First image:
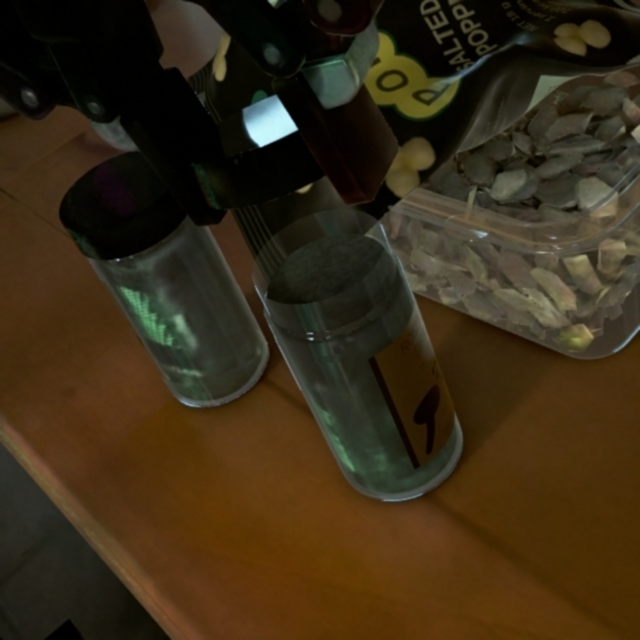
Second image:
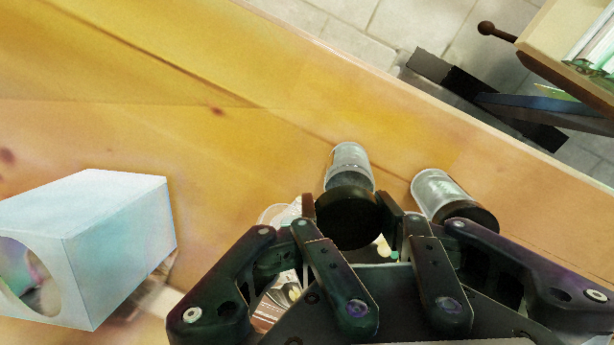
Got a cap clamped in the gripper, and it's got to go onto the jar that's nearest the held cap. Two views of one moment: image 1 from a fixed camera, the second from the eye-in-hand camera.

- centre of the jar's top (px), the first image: x=327, y=276
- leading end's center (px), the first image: x=285, y=166
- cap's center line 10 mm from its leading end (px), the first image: x=270, y=130
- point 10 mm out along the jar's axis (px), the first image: x=315, y=250
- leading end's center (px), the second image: x=345, y=212
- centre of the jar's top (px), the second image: x=349, y=189
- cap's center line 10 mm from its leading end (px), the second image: x=347, y=223
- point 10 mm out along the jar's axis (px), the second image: x=349, y=195
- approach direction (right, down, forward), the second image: [0.14, -0.35, 0.93]
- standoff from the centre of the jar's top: 40.8 mm
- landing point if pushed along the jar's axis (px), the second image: x=345, y=187
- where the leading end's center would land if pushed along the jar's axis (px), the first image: x=334, y=281
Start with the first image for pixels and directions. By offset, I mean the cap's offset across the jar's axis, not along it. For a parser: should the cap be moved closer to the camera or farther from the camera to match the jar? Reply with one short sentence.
It should be moved farther from the camera.
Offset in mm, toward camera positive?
3.4 mm
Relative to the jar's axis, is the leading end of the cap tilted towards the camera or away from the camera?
towards
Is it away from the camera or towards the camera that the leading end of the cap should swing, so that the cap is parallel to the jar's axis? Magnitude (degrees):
away, 15°
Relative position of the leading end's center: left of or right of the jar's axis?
right
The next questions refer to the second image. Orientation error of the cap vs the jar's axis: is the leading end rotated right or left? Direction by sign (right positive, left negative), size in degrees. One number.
-9
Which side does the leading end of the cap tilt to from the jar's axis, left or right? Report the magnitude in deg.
left, 9°
